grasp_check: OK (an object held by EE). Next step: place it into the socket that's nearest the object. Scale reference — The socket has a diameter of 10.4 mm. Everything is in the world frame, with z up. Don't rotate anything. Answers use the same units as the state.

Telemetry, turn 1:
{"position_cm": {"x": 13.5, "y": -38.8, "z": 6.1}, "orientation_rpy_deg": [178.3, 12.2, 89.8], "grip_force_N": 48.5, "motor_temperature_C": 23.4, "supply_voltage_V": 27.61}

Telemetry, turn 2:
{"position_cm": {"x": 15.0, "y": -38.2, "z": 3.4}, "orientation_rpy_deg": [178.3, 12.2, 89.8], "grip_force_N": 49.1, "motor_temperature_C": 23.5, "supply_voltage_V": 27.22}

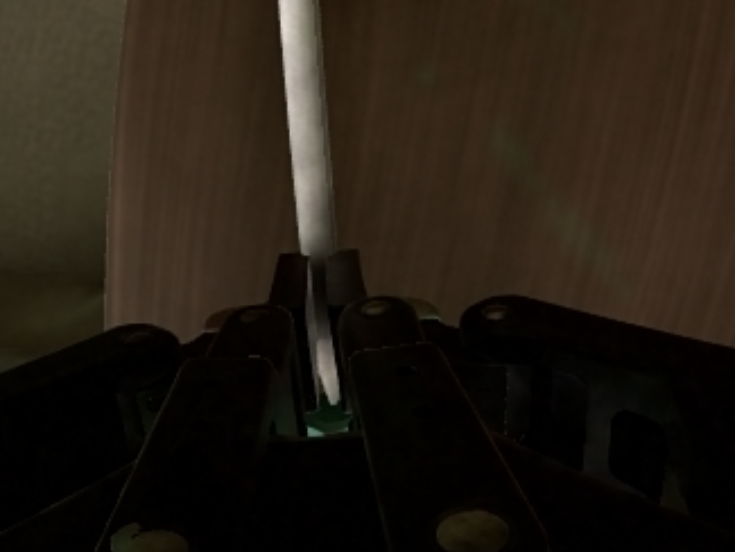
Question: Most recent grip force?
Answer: 49.1 N
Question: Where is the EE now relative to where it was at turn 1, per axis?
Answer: {"x": 1.5, "y": 0.6, "z": -2.7}
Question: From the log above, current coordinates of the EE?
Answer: {"x": 15.0, "y": -38.2, "z": 3.4}
